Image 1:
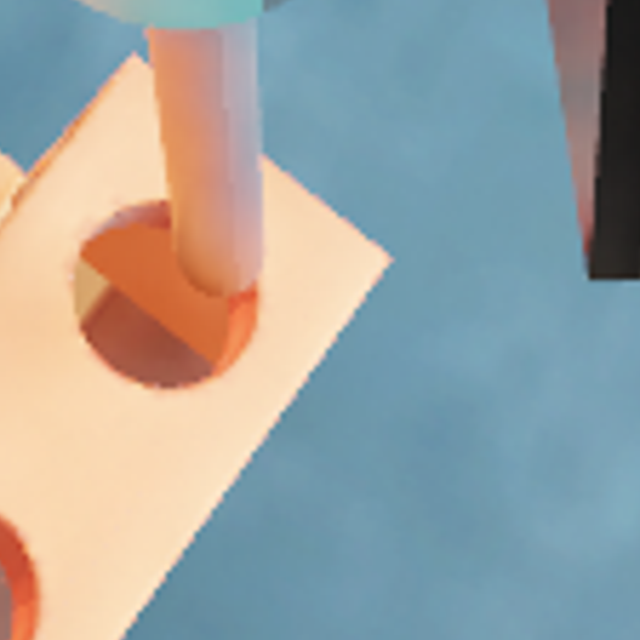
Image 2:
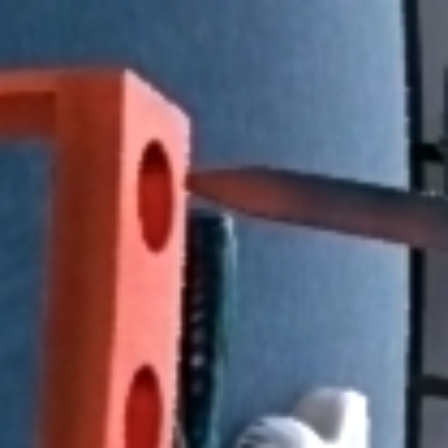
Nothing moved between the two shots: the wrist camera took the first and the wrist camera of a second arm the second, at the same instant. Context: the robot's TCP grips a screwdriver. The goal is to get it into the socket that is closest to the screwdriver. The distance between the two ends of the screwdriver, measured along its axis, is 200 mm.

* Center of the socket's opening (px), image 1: (165, 293)
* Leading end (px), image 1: (223, 282)
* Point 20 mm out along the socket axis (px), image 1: (238, 228)
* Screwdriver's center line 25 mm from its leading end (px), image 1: (215, 192)
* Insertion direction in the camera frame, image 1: [-0.21, 0.37, 0.90]
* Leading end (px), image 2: (187, 182)
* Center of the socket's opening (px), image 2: (156, 197)
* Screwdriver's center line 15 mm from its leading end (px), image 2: (306, 199)
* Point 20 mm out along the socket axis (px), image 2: (333, 203)
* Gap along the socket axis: 2.7 mm
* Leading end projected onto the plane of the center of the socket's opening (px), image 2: (164, 181)
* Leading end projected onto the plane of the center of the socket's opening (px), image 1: (214, 290)

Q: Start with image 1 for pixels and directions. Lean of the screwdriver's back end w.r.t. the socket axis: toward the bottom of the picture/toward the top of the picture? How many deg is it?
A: 0.6 degrees up

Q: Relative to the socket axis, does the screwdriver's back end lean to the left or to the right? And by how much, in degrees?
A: 14.9 degrees left

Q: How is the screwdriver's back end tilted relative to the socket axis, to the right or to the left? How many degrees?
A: 14.9 degrees left

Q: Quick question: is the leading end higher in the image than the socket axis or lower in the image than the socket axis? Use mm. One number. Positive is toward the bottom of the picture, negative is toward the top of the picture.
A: -0.3

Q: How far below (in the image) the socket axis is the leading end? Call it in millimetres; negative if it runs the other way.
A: -0.3
